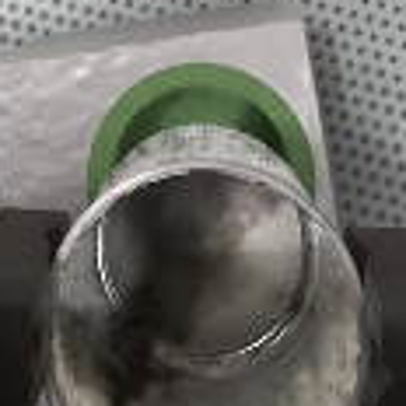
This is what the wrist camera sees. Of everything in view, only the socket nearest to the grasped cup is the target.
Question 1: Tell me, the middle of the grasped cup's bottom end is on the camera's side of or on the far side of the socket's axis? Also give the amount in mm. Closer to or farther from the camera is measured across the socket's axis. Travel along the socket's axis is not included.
2 mm to the camera's side

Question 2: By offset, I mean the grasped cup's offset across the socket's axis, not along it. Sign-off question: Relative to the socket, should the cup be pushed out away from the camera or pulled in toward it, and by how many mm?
Out away from the camera, 2 mm
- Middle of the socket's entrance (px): x=201, y=180
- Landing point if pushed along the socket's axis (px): x=199, y=168
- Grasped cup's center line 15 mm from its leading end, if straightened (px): x=205, y=299
